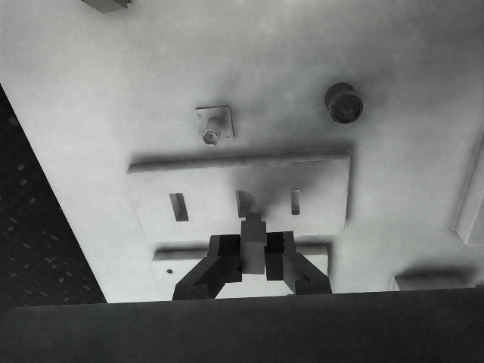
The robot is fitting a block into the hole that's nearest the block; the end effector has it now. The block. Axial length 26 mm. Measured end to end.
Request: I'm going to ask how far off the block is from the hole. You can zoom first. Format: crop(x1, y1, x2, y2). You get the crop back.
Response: crop(200, 150, 310, 260)
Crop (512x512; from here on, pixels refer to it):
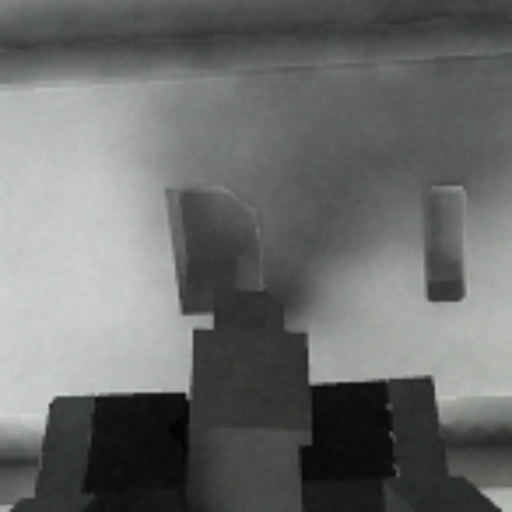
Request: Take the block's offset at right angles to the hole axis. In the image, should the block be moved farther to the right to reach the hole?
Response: No
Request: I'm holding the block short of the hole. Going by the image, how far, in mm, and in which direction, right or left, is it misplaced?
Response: 4 mm, right
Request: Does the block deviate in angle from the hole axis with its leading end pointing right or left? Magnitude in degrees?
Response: left, 1 deg
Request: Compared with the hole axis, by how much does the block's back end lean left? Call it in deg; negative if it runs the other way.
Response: -1
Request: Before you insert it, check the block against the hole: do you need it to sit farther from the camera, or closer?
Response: Closer
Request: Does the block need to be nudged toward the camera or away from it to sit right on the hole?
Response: Toward it
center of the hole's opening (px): [215, 252]
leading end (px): [246, 346]
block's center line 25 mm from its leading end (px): [246, 499]
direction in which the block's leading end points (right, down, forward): [0.03, -0.53, 0.85]
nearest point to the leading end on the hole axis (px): [213, 287]
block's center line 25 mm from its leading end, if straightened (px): [240, 502]
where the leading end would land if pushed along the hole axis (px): [247, 309]
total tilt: 2 deg
